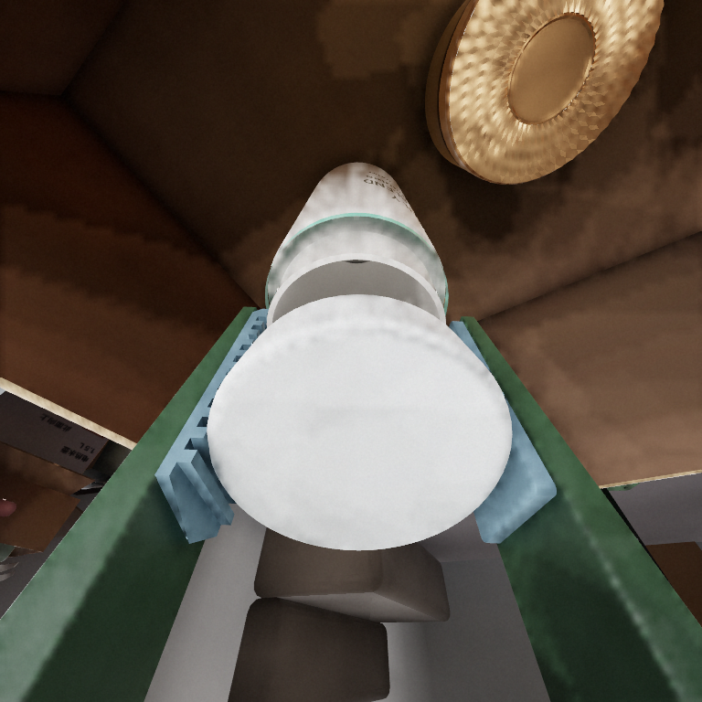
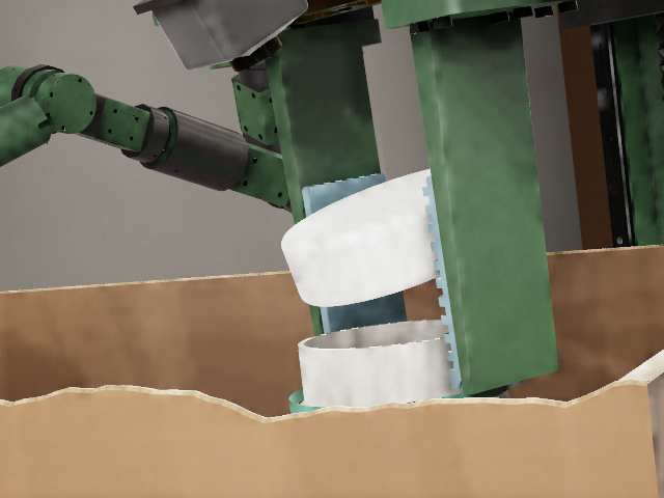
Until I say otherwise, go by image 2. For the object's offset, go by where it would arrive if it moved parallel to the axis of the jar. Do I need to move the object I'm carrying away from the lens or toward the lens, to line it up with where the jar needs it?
I need to move it toward the lens.
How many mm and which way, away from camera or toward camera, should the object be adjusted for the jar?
4 mm toward the camera.
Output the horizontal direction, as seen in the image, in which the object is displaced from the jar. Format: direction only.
right
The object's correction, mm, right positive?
-5 mm
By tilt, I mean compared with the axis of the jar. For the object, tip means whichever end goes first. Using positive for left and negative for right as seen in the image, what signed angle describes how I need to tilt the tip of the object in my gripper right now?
13°
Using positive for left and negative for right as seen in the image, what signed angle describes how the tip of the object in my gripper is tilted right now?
-13°
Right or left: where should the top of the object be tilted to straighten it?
right
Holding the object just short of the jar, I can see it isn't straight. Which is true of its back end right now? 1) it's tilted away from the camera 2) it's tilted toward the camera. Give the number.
2
